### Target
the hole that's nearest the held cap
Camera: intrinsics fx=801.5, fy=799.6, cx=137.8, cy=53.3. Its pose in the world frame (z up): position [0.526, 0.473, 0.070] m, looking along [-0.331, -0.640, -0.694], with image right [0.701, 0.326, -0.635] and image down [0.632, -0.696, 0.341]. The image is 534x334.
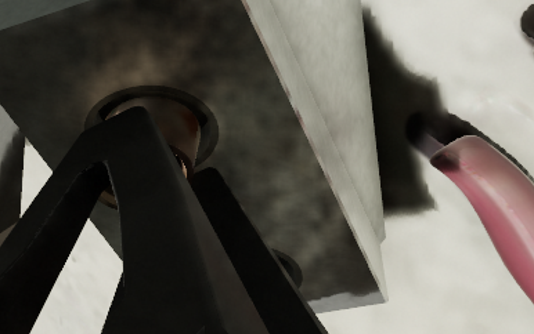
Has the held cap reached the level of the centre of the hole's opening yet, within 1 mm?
yes
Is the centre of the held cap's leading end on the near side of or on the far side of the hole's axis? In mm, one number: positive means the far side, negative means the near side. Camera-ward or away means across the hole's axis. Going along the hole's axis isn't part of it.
-1.6
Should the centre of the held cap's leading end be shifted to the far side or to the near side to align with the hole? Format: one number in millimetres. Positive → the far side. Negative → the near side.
+1.6
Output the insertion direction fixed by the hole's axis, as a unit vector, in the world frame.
[-0.59, 0.00, -0.81]
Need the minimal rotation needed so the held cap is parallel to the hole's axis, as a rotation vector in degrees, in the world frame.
[1, -1, 0]
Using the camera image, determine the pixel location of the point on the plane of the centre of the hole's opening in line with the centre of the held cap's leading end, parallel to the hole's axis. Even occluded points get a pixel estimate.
[151, 128]
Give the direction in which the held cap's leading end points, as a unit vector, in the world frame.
[-0.60, -0.01, -0.80]
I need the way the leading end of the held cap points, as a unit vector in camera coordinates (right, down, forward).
[0.09, -0.64, 0.76]
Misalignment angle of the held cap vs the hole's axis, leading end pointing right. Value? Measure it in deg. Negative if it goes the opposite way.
-1
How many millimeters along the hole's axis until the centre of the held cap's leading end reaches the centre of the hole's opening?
0.6 mm
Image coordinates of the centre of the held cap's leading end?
[151, 130]
